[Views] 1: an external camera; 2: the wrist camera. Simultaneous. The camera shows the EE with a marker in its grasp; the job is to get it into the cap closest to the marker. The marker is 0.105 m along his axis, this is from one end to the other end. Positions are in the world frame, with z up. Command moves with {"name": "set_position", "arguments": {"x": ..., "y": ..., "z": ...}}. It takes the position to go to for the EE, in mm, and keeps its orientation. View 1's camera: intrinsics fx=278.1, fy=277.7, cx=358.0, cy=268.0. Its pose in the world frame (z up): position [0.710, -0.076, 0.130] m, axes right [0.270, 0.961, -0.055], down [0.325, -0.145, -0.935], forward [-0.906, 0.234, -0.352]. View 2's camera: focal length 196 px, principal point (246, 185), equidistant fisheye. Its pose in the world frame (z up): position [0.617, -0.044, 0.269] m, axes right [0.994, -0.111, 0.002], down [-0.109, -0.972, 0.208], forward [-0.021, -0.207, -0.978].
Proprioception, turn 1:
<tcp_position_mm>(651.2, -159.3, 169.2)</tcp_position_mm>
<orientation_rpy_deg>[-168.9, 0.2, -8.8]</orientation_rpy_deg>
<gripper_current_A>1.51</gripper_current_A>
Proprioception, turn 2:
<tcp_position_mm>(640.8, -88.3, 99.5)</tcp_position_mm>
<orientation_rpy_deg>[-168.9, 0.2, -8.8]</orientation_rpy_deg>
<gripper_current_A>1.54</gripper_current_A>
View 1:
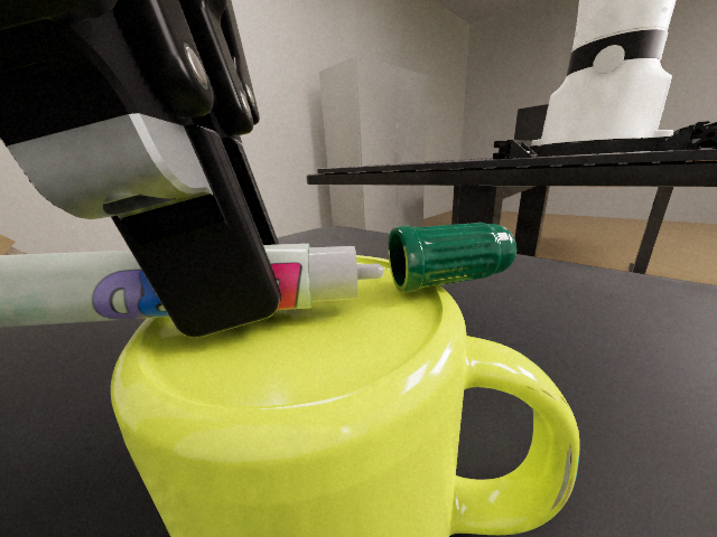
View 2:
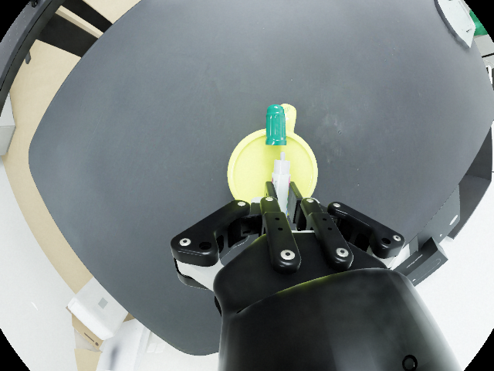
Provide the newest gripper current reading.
1.54 A
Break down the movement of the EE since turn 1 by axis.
(-10.4, 71.0, -69.7)
